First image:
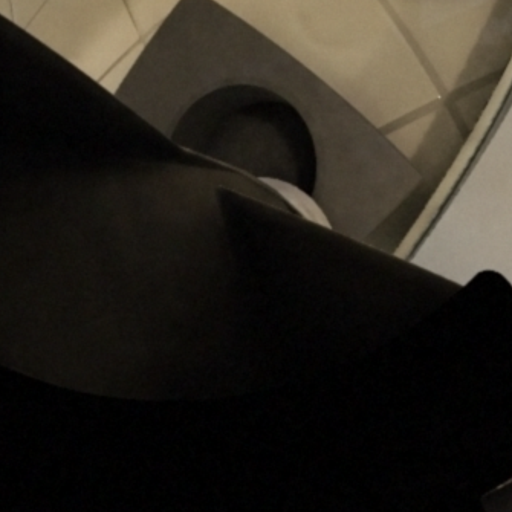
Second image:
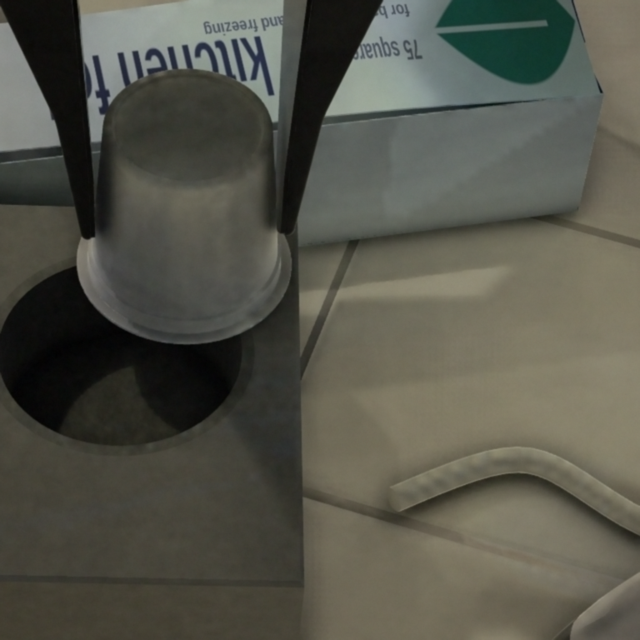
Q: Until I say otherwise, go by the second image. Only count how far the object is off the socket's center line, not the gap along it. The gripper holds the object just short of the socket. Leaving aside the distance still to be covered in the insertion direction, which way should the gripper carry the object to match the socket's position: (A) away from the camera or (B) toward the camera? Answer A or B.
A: B

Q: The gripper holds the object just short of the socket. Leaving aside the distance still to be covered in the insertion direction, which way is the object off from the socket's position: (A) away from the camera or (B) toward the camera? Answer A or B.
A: A

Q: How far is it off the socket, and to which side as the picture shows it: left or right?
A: 14.8 mm to the right

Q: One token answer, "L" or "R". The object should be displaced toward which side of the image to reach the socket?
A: L
